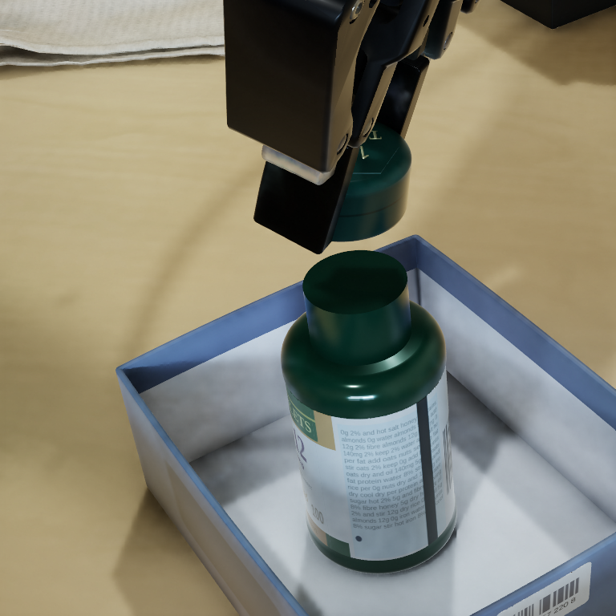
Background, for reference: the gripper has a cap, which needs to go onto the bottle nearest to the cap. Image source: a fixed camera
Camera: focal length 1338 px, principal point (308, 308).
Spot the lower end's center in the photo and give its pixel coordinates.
(337, 201)
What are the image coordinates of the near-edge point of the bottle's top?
(358, 313)
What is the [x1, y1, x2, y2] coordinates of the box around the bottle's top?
[302, 249, 407, 314]
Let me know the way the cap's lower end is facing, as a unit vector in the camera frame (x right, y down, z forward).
[-0.02, 0.77, 0.64]
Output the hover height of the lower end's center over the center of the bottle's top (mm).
26 mm
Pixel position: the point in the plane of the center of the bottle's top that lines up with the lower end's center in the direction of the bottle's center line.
(346, 275)
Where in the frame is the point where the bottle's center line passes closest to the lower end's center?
(346, 207)
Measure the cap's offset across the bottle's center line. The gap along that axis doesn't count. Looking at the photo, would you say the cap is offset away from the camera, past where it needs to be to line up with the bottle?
Yes
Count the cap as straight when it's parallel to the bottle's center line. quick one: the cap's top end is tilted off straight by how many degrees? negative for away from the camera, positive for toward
+2°
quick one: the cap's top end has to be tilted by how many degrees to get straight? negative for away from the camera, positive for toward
-2°
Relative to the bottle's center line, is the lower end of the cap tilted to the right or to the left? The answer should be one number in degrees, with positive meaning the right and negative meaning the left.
-8
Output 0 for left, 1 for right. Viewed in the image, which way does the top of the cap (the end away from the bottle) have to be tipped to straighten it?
0
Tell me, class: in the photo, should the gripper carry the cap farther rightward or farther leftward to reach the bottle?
It should carry it farther rightward.
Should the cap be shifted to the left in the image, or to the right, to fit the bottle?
It should be shifted to the right.
